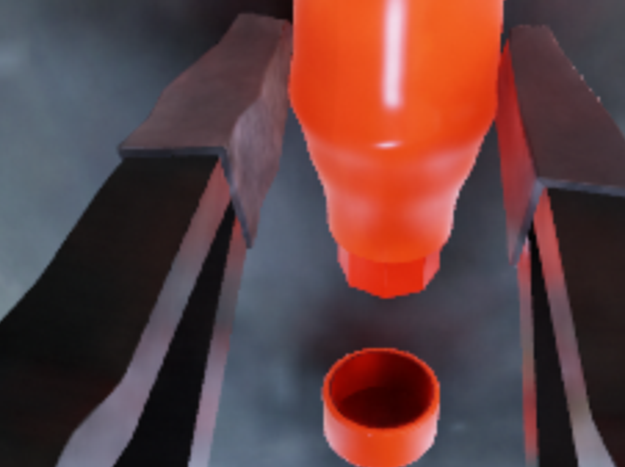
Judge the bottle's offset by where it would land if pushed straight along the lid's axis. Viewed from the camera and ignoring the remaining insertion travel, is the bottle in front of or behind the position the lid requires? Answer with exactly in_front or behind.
behind
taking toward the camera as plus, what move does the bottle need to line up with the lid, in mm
+4.9 mm
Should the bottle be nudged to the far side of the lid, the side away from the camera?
No
